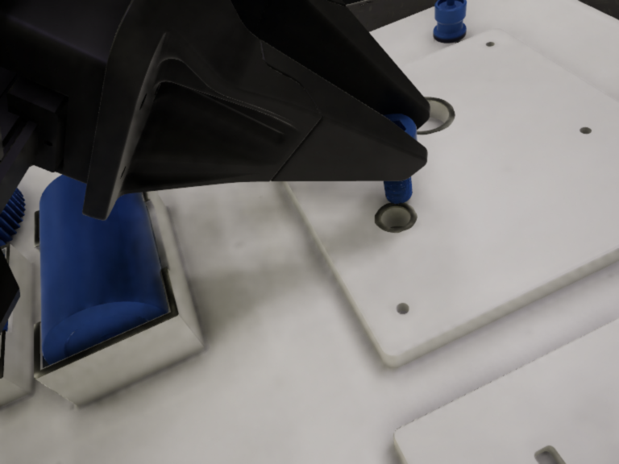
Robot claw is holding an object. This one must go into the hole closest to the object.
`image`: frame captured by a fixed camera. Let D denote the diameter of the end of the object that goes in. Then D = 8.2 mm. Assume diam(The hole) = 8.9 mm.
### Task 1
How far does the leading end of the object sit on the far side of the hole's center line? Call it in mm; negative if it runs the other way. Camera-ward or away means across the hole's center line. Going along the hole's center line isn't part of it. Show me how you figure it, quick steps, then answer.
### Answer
Leading end at (398, 193), hole at (395, 216)
Gap along the axis ≈ 2.3 mm
Pushed straight in, it lands at (399, 198)
Its miss has a component of 17.7 px away from the camera
Scale that way ≈ 2.41 px/mm
Offset = 17.7 / 2.41 = 7.3 mm
Answer: 7.3
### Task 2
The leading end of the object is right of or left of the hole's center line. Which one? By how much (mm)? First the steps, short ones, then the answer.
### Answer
Leading end at (398, 193), hole at (395, 216)
Gap along the axis ≈ 2.3 mm
Pushed straight in, it lands at (399, 198)
Its miss has a component of 4.9 px right
Scale that way ≈ 3.29 px/mm
Offset = 4.9 / 3.29 = 1.5 mm
Answer: right, 1.5 mm
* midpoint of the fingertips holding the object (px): (417, 144)
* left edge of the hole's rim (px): (380, 218)
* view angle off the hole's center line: 41 degrees
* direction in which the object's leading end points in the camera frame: [0.22, 0.54, 0.81]
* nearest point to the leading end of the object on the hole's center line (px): (395, 211)
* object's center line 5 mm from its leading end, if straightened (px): (398, 182)
